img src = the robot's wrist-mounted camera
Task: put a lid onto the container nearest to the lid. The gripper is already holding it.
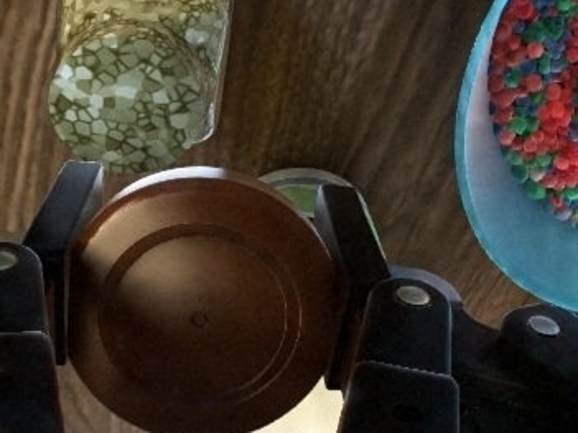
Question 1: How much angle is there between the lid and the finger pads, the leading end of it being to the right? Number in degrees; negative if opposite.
+1
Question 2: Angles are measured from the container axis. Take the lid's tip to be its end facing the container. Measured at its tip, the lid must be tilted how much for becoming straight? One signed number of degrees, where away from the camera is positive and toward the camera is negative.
-26°
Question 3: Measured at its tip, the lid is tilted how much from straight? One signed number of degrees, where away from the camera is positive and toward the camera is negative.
+26°
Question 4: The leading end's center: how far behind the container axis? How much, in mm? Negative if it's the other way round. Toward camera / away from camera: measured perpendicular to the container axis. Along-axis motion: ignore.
+4
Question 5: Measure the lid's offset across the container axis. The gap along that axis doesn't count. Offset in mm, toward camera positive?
-4 mm
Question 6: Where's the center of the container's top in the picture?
(122, 113)
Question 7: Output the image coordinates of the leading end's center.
(201, 296)
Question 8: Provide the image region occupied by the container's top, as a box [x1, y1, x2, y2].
[41, 36, 207, 182]
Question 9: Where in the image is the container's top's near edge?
(136, 37)
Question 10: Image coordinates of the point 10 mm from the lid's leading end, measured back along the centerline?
(199, 317)
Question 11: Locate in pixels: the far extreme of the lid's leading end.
(172, 410)
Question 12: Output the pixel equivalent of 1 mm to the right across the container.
4.6
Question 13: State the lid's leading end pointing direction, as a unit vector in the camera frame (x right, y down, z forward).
[-0.04, -0.16, 0.99]
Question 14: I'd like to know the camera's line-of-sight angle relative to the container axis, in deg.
32
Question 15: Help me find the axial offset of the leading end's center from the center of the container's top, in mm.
45
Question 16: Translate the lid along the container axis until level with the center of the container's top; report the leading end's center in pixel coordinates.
(217, 148)
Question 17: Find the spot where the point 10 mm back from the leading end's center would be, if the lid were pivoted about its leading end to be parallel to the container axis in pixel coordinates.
(196, 340)
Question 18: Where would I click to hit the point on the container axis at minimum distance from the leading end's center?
(76, 254)
